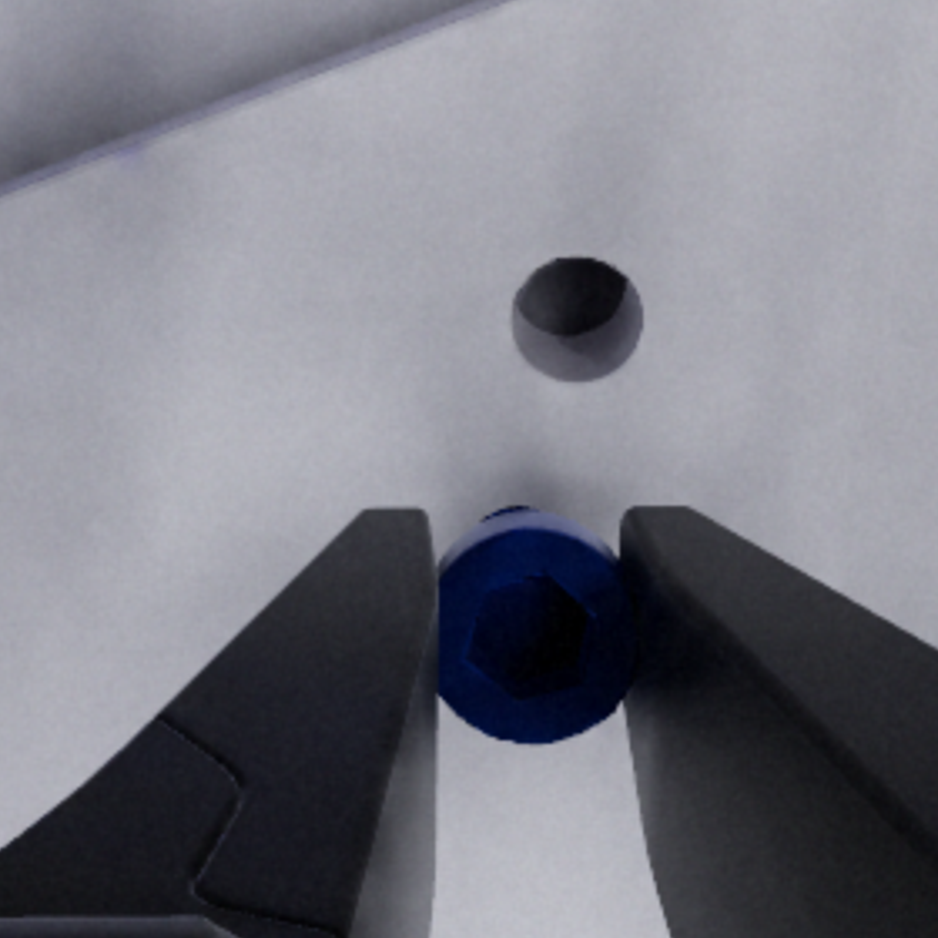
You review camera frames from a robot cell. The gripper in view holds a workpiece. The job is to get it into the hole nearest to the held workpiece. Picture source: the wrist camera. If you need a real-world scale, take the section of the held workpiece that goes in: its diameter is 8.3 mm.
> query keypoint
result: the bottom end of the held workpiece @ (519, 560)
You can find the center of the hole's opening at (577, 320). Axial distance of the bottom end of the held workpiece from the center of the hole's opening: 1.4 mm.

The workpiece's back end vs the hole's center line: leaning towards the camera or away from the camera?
Towards
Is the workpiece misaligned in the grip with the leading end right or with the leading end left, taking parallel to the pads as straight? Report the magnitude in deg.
Right, 3°
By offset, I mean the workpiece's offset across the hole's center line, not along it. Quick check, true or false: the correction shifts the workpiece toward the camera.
True
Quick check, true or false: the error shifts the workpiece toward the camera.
False
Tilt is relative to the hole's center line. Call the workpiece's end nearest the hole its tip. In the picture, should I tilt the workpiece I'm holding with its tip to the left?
No
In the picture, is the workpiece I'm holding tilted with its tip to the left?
Yes
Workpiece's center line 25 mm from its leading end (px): (533, 629)
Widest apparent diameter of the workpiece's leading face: 113 px
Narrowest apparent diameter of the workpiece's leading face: 109 px
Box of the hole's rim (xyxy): [513, 257, 640, 381]
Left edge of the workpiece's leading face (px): (463, 566)
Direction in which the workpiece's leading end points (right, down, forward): [0.07, -0.01, 1.00]
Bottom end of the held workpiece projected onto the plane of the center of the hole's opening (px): (518, 553)
